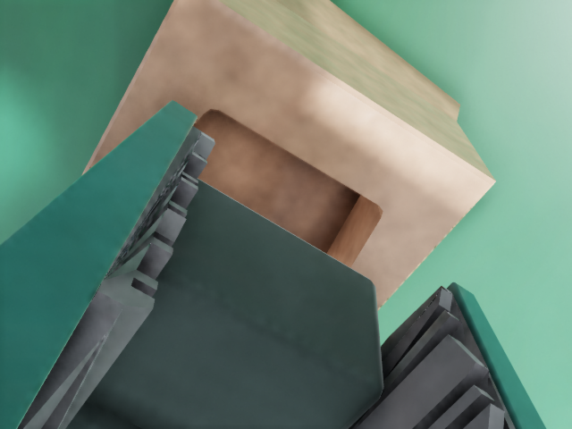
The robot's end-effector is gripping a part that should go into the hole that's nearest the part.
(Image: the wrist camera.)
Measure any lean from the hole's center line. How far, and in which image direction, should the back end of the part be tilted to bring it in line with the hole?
4° to the right

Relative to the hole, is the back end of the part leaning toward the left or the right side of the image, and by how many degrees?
Toward the left side, 4 degrees
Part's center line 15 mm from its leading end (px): (180, 403)
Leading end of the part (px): (198, 342)

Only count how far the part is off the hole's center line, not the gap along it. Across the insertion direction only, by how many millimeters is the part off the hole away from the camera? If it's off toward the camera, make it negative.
+3.6 mm

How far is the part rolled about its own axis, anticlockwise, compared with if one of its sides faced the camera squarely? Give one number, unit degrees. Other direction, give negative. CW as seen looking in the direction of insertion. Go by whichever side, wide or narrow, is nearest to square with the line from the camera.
-15

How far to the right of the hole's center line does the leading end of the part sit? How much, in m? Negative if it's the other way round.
-0.0013

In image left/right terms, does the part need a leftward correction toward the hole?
No
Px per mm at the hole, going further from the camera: 3.9

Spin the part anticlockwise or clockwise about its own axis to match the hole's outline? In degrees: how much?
0°
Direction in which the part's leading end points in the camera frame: [0.08, -0.49, 0.87]
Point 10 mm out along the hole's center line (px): (212, 307)
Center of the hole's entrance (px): (217, 277)
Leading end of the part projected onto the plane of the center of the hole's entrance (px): (209, 289)
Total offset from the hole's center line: 0.0038 m
